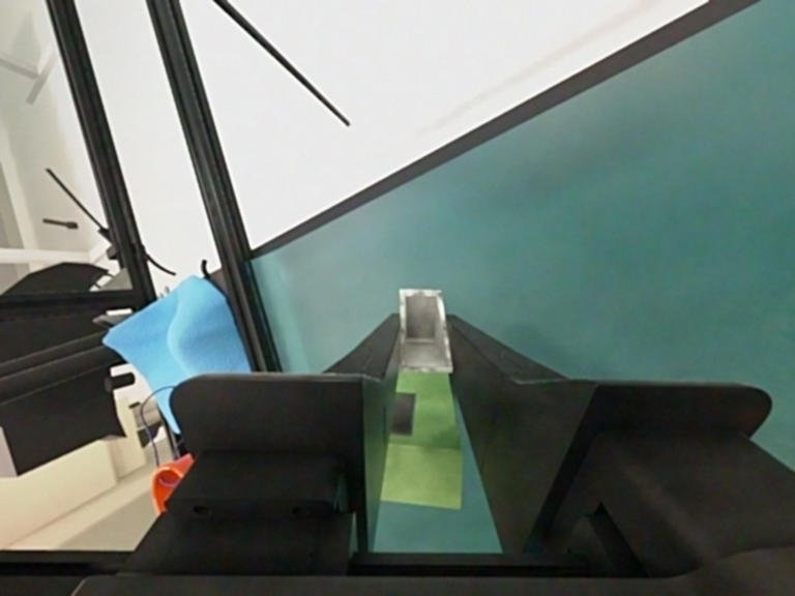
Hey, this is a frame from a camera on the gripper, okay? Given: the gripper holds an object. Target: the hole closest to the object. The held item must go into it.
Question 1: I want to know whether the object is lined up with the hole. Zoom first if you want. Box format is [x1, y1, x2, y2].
[290, 240, 540, 490]
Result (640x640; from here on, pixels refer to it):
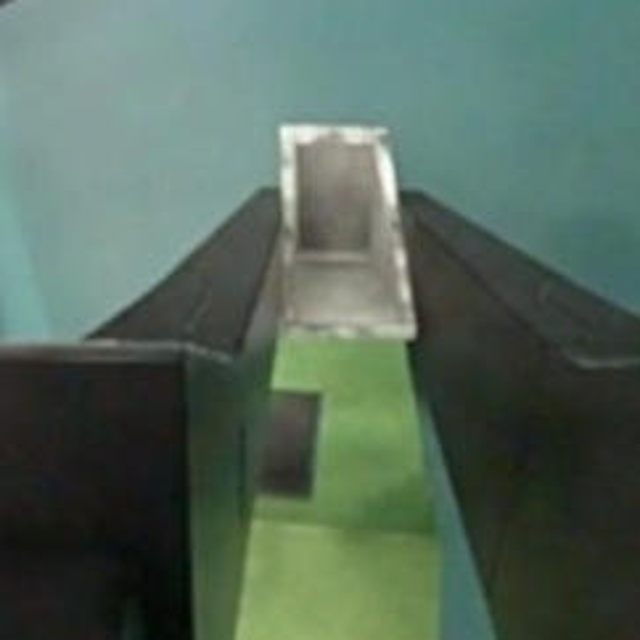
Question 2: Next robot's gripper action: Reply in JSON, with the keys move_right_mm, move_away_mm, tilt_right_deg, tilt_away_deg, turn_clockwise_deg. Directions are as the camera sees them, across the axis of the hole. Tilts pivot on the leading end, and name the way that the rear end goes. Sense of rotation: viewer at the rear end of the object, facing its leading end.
{"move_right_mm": -13.1, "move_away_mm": 6.9, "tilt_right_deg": 0, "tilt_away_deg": 1, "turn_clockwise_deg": 8}
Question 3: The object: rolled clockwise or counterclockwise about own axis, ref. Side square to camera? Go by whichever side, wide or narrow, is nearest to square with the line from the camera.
counterclockwise
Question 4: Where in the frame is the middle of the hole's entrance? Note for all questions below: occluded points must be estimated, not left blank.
(259, 434)
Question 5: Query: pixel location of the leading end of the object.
(337, 301)
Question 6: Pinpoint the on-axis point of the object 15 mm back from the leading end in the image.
(340, 212)
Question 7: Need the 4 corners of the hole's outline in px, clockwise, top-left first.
(224, 389), (318, 395), (306, 494), (184, 484)
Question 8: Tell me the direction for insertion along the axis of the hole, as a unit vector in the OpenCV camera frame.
[-0.01, 0.99, 0.10]
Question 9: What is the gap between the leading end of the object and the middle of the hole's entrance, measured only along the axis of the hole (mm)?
27.3
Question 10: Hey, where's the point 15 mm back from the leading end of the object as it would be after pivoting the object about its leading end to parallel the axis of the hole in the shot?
(339, 212)
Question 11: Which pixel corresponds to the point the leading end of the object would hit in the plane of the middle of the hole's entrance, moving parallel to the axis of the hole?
(334, 458)
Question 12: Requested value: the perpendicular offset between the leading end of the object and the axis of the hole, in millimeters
14.9
